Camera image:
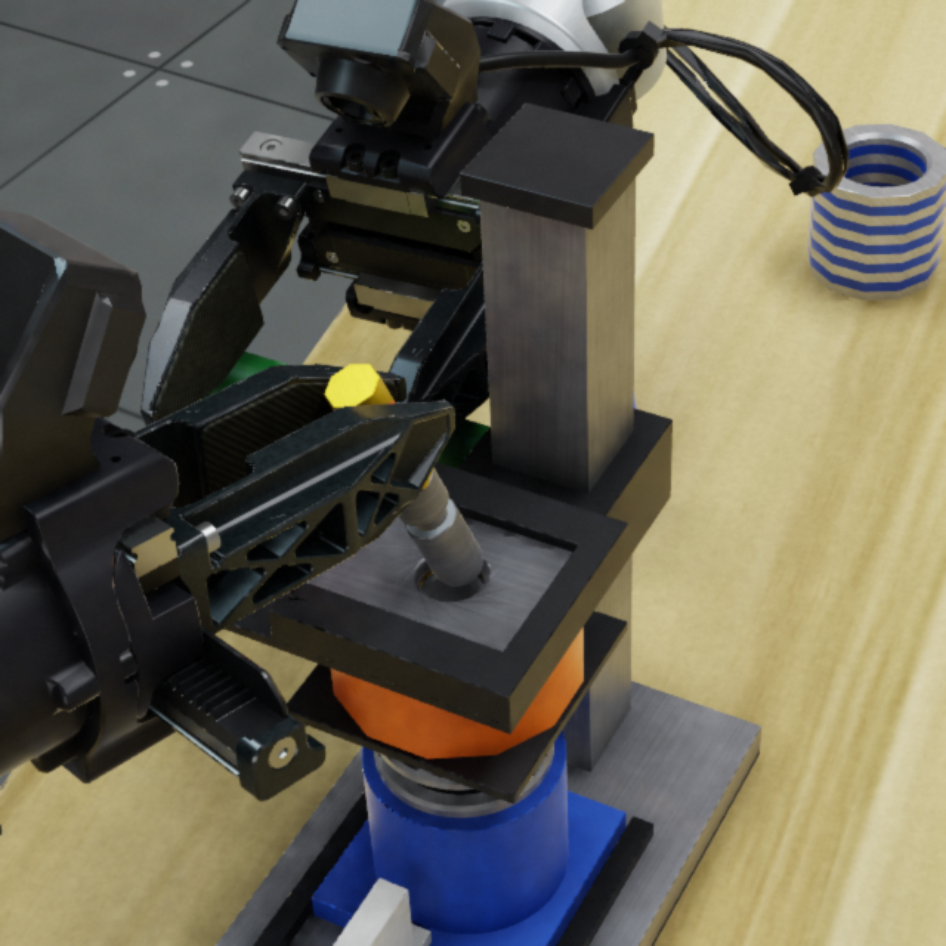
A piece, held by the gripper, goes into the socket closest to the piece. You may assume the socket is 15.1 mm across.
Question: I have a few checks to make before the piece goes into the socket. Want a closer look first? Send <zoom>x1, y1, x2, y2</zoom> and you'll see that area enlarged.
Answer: <zoom>370, 430, 570, 630</zoom>
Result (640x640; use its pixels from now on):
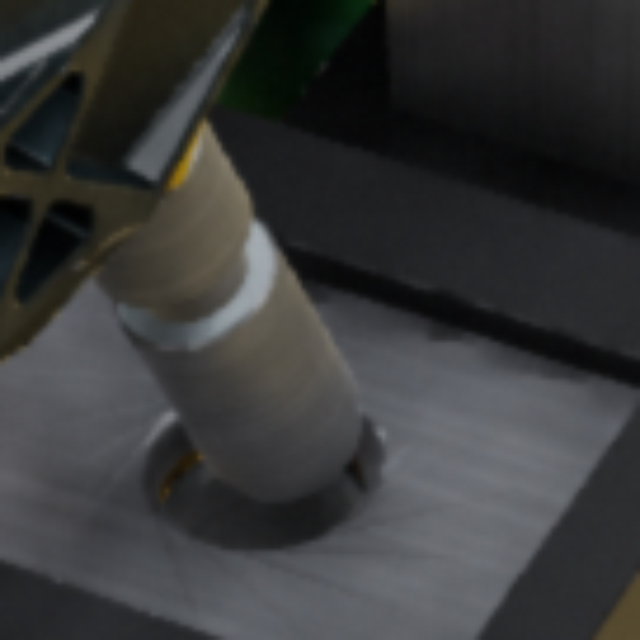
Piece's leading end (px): x=293, y=443
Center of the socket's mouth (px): x=260, y=464
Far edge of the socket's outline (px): x=255, y=384
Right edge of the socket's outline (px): x=377, y=456
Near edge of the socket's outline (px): x=266, y=546
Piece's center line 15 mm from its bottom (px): x=220, y=320
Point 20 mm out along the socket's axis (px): x=246, y=253
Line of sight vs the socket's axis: 46 degrees
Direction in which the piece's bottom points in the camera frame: [0.33, 0.59, 0.73]
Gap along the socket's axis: 2.3 mm
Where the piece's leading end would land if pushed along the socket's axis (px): x=295, y=466
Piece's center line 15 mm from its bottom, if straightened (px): x=283, y=285

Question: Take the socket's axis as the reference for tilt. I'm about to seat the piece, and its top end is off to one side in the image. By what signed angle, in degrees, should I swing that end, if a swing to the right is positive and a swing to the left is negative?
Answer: 17°

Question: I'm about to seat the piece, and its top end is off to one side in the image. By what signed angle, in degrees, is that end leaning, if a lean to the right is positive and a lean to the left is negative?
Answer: -17°

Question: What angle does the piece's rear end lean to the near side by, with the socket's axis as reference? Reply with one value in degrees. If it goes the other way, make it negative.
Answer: +9

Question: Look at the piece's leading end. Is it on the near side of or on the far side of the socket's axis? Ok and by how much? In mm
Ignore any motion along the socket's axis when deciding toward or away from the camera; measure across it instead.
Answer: 0.5 mm to the near side
